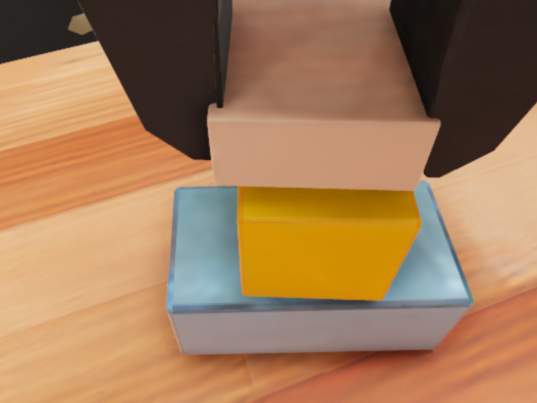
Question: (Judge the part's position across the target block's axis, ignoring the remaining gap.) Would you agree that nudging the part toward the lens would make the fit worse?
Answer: No
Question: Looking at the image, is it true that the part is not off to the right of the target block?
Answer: Yes
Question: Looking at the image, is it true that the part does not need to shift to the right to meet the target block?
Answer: No
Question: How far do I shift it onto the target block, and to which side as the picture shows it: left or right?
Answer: 3 mm to the right
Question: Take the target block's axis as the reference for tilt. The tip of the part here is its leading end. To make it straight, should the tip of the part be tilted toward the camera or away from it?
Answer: The tip should be tilted 2° away from the camera.
